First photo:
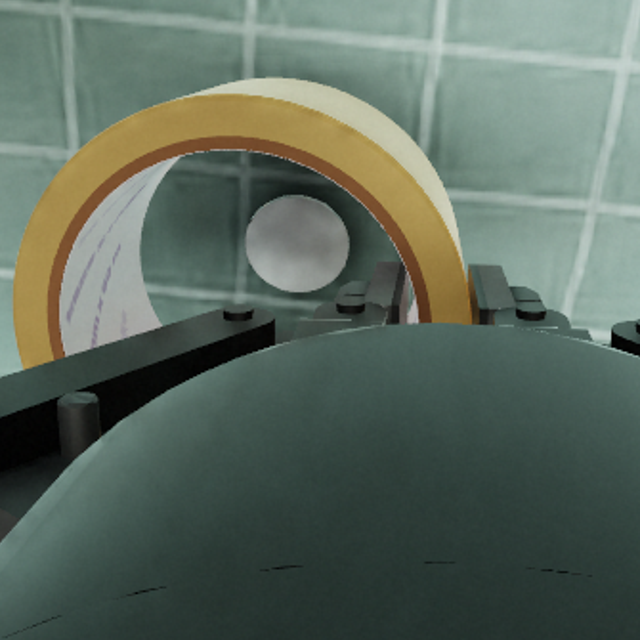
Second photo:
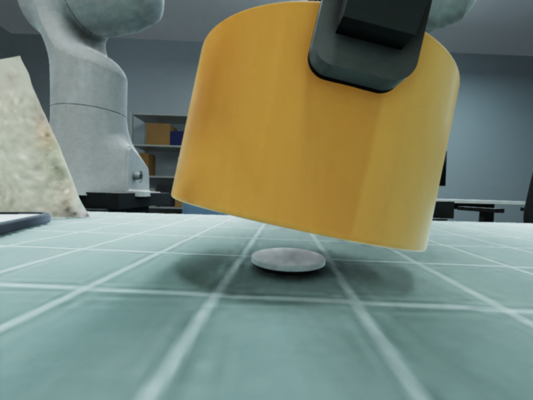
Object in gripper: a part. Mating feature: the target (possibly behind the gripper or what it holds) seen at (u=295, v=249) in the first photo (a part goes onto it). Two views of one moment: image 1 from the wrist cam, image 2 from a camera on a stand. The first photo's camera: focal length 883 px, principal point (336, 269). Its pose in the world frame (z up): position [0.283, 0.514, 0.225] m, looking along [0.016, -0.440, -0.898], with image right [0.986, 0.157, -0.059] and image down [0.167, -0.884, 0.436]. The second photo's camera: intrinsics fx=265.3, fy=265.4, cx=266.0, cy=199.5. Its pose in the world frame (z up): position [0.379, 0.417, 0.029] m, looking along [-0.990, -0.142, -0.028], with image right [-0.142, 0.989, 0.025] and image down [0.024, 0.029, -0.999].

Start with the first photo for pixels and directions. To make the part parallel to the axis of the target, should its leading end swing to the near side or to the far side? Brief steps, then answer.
Leading end at (277, 262)
30 mm back along its center line: (257, 296)
If it were straight, that would be at (262, 318)
The difference has a component of 18.9 px to the near side
At about 3.79 px/mm, that's 18.9 / 3.79 = 5.0 mm
Its rear end leans asin(5.0 / 30) = 10° that way, so its leading end points to the far side
So: Near side
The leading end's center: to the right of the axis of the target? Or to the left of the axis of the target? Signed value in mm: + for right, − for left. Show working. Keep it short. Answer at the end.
Leading end at (277, 262), target at (295, 249)
Gap along the axis ≈ 11.5 mm
Pushed straight on, it lands at (282, 244)
Its miss has a component of 13.9 px left
Scale that way ≈ 3.67 px/mm
Offset = 13.9 / 3.67 = 3.8 mm
So: -3.8
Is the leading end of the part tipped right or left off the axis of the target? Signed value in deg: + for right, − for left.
4
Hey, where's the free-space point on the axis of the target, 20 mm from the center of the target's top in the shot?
(287, 282)
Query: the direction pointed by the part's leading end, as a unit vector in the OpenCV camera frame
[0.09, -0.27, 0.96]
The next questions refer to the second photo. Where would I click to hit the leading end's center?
(291, 220)
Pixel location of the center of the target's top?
(287, 250)
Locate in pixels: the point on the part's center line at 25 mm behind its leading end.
(304, 160)
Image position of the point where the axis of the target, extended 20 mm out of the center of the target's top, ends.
(289, 199)
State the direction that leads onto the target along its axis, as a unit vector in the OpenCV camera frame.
[-0.03, 1.00, 0.03]
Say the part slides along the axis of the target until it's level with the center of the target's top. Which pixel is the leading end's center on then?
(290, 249)
